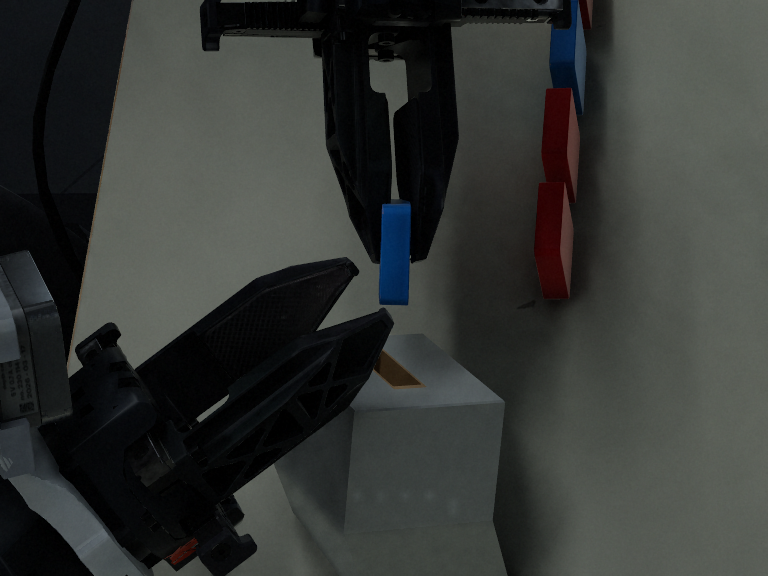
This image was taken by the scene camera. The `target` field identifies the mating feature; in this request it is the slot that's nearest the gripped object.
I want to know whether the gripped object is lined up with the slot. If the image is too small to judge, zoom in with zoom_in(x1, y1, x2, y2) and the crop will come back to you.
zoom_in(230, 110, 500, 380)
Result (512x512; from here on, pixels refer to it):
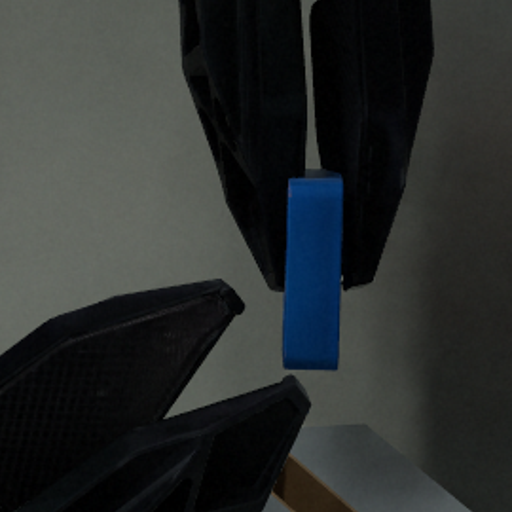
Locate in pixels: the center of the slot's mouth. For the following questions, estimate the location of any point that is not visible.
(298, 489)
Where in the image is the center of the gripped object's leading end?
(309, 361)
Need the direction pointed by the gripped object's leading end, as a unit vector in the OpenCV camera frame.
[-0.03, 0.99, 0.11]
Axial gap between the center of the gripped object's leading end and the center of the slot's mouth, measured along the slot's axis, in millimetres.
22.5 mm
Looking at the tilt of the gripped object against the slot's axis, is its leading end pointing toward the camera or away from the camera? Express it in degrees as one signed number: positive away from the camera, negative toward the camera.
-12
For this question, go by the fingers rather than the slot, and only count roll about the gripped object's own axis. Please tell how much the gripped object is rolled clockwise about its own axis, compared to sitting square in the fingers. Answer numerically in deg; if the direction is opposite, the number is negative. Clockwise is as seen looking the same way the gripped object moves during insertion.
+14
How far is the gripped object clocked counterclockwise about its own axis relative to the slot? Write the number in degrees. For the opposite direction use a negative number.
-23
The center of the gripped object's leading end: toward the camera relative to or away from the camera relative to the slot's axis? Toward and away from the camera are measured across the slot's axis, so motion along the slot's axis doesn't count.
away
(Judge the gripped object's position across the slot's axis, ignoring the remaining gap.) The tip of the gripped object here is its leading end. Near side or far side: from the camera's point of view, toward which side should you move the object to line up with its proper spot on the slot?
Near side
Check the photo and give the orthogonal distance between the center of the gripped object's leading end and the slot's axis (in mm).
2.3 mm
